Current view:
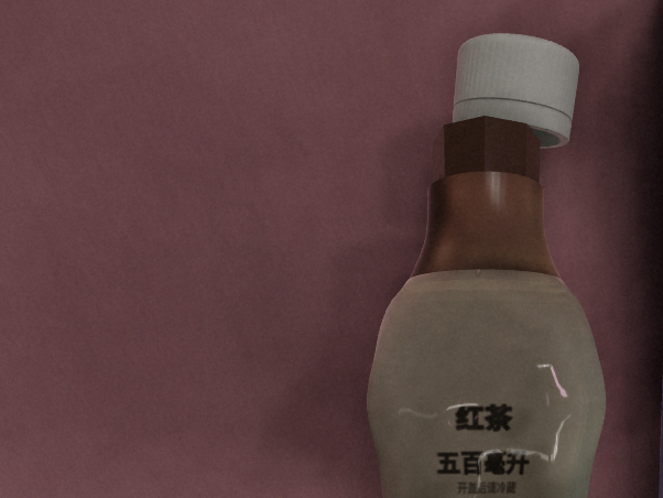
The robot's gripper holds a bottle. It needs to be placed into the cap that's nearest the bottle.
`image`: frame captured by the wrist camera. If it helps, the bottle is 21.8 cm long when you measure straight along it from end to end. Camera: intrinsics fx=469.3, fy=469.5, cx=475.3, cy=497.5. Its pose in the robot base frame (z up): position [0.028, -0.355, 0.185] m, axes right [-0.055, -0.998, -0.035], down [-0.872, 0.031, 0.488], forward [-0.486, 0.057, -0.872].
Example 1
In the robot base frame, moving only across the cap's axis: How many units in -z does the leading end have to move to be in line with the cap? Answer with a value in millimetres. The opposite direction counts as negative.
+17
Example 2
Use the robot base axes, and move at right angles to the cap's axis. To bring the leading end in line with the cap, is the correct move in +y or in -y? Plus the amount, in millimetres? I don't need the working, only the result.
-y, 6 mm
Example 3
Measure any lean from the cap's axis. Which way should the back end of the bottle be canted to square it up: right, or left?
It should be canted left.
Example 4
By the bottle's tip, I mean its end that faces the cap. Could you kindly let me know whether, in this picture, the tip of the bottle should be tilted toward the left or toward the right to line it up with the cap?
The tip should be tilted toward the right.
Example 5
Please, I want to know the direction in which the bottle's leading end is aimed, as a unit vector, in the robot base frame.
[0.97, -0.05, -0.22]
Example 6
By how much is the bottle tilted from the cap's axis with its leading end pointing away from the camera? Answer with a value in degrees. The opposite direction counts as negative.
+12
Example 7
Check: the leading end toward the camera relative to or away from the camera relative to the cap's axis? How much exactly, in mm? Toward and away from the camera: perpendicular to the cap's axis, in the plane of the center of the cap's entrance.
toward, 17 mm
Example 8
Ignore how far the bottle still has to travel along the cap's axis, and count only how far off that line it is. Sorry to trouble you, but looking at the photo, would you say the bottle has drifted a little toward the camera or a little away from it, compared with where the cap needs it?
toward
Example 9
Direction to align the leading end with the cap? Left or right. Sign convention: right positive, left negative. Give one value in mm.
+6
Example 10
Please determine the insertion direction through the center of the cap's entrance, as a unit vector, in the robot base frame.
[0.99, -0.16, -0.01]
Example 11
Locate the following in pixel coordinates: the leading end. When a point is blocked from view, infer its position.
(486, 142)
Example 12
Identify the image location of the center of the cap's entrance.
(510, 135)
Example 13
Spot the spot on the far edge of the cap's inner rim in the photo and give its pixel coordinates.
(508, 145)
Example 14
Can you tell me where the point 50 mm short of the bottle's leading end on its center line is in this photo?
(484, 360)
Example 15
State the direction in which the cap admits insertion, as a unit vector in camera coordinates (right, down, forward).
[0.11, -0.87, -0.48]
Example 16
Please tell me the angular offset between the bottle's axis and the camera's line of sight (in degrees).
69 degrees
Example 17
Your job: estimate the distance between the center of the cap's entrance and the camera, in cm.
15.8 cm
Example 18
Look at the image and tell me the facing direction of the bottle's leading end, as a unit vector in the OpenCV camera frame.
[0.00, -0.96, -0.28]
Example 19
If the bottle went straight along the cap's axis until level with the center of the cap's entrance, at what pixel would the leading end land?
(488, 118)
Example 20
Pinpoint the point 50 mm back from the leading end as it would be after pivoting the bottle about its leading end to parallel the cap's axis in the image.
(466, 355)
